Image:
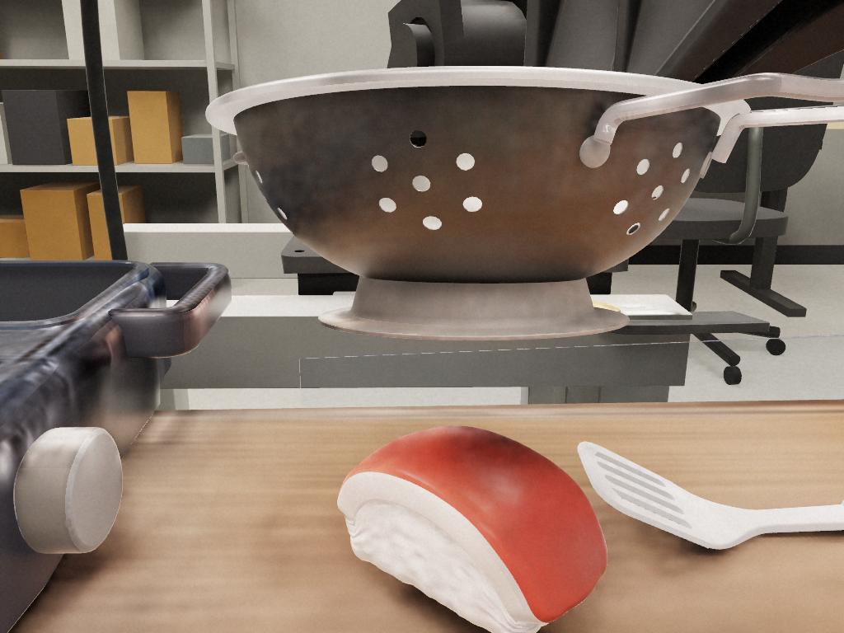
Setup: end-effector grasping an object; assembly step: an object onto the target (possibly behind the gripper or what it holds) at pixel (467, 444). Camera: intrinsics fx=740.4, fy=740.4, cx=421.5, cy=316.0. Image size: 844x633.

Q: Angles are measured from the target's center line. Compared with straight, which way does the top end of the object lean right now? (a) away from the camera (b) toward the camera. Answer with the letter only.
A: a
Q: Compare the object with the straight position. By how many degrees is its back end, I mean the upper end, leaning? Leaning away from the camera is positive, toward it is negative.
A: +10.3°
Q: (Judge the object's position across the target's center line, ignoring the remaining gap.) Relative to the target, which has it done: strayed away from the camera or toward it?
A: toward
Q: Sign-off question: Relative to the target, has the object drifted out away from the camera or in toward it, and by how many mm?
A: In toward the camera, 2.4 mm
